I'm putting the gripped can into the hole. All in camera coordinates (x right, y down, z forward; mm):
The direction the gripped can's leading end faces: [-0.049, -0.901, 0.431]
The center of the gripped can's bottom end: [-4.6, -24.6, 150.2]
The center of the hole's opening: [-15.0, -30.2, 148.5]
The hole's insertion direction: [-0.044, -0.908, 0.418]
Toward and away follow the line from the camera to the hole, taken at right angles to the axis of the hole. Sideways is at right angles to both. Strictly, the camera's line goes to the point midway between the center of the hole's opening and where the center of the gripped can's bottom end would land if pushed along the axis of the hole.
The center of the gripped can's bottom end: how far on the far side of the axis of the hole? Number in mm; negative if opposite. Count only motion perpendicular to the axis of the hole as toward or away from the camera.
3

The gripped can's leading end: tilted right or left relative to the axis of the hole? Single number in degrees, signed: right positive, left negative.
0

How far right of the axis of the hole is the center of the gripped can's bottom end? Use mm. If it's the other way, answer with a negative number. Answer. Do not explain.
10

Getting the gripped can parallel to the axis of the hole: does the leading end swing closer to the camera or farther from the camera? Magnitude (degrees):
1° closer
